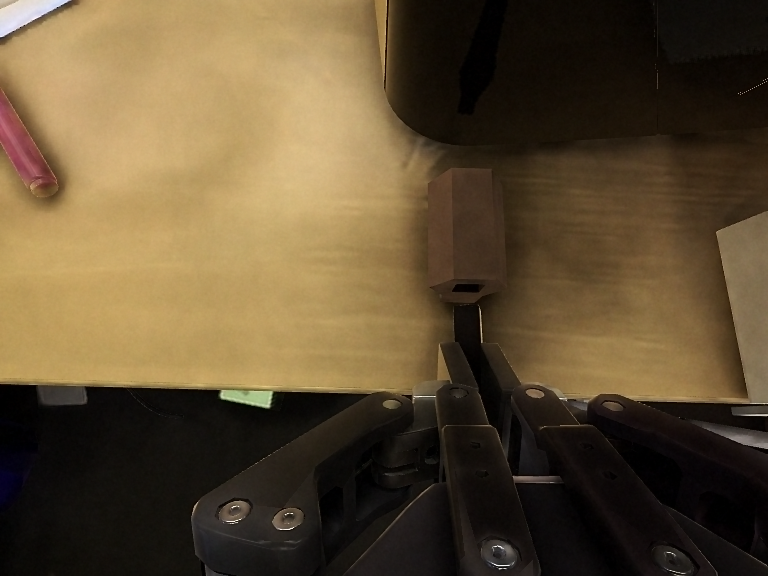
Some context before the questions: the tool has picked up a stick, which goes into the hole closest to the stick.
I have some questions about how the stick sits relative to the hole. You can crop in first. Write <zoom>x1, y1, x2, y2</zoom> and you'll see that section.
<zoom>410, 280, 520, 390</zoom>
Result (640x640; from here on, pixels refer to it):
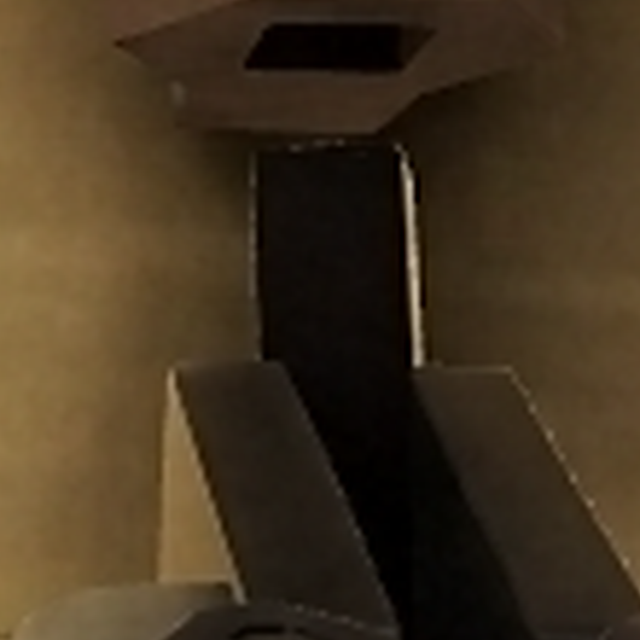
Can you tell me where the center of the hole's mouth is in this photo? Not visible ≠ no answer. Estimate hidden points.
(336, 48)
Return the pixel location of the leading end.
(332, 158)
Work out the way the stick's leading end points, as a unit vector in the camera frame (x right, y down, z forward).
[0.00, -0.97, 0.25]
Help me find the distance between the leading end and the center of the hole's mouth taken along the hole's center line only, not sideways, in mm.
7.3 mm
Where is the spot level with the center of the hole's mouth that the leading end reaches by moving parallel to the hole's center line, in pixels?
(329, 48)
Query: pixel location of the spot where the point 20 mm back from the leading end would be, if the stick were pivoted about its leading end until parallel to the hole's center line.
(340, 469)
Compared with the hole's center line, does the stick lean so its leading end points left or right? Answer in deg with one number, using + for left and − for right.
1
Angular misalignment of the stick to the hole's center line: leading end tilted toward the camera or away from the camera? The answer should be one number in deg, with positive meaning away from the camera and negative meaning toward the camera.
-1
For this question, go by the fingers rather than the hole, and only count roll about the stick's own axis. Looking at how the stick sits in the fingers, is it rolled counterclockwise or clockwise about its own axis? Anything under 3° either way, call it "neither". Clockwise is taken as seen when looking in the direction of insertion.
Counterclockwise
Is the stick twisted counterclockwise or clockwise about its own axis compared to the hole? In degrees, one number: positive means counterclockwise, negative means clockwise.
16
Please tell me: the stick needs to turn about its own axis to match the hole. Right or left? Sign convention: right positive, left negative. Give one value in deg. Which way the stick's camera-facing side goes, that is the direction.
16
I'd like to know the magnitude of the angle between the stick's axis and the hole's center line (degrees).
1°
